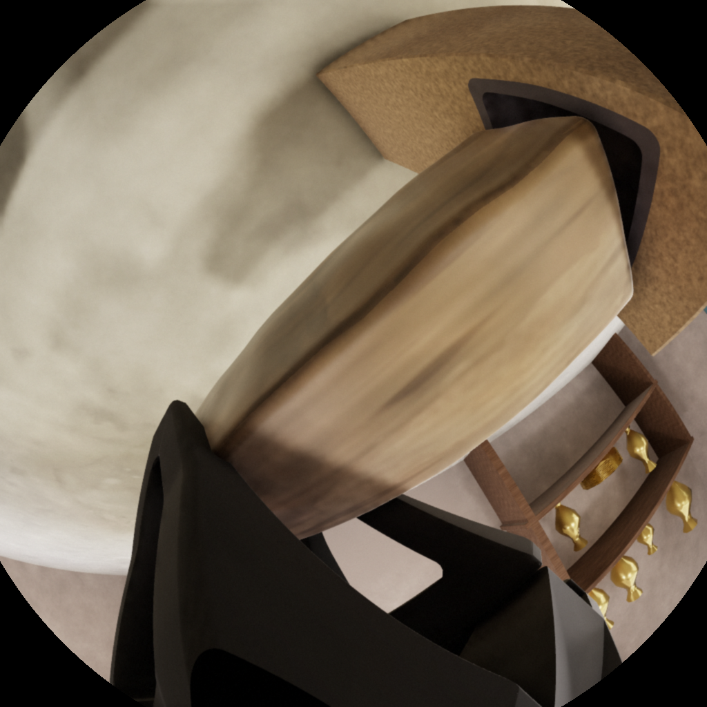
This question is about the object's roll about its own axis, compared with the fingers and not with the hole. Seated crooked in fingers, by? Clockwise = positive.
-16°
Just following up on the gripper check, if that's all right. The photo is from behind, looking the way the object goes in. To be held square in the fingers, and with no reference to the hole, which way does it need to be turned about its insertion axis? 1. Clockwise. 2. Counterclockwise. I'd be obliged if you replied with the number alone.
1
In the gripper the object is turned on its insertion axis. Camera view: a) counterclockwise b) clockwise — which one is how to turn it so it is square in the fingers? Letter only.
b
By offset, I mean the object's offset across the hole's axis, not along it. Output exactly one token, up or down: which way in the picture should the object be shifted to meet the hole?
up
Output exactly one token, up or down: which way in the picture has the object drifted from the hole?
down
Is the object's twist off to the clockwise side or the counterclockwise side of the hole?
counterclockwise
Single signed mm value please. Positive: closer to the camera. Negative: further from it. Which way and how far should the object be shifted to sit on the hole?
-2
